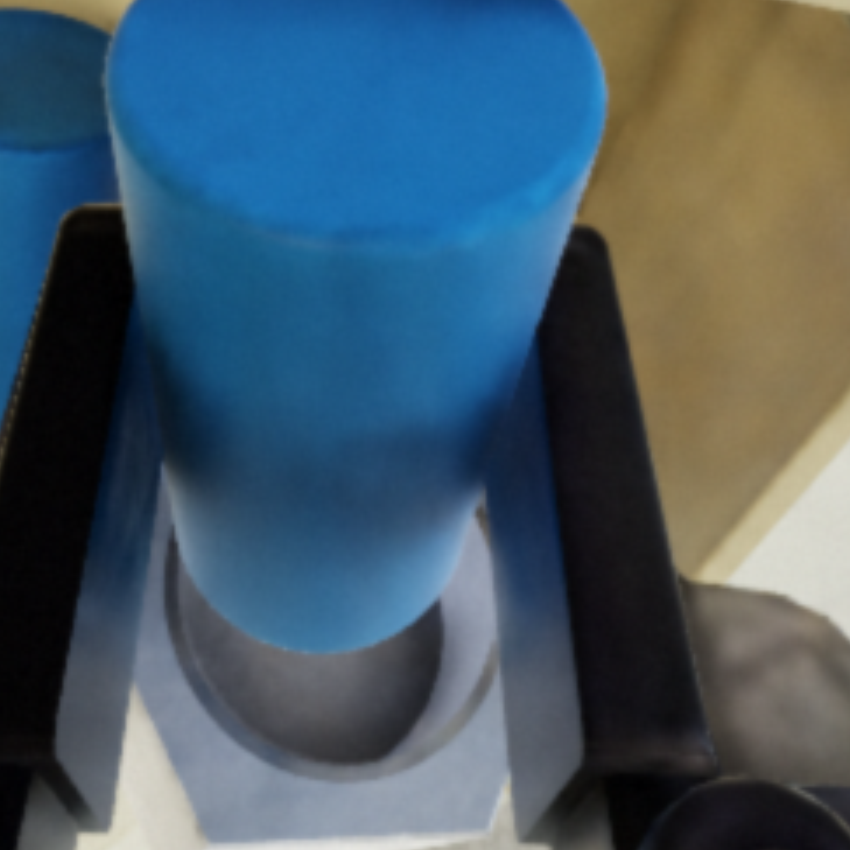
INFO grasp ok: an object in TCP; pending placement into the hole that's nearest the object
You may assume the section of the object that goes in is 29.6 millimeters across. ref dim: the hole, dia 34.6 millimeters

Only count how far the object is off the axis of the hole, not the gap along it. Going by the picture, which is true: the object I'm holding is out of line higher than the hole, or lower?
higher
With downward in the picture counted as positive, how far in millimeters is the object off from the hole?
-5 mm
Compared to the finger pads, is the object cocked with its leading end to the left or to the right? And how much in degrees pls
0 degrees
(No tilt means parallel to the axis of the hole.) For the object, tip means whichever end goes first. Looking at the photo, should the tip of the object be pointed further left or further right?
It should be pointed further left.
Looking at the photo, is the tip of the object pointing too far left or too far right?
It's pointing too far right.
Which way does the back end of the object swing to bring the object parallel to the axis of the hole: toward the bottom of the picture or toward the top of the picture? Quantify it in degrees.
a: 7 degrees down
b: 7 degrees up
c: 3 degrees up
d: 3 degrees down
a
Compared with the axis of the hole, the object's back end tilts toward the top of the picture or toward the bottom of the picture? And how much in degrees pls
up, 7 degrees
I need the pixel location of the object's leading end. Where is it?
(321, 504)
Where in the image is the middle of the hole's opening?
(341, 577)
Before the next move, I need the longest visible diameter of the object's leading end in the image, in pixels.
291 px
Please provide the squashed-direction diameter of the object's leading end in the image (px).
277 px
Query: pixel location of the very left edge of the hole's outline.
(178, 565)
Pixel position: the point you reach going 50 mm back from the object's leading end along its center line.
(348, 165)
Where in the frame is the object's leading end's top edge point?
(323, 378)
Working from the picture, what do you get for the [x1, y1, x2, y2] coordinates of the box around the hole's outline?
[178, 421, 495, 765]
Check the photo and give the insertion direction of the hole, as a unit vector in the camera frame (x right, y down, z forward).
[-0.25, 0.58, 0.78]
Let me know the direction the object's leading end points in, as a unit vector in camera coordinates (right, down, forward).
[-0.06, 0.69, 0.72]
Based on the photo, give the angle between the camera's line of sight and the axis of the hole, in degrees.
20 degrees
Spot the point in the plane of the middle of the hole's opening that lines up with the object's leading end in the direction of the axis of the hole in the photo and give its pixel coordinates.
(305, 527)
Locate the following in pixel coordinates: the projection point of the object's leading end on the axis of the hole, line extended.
(360, 556)
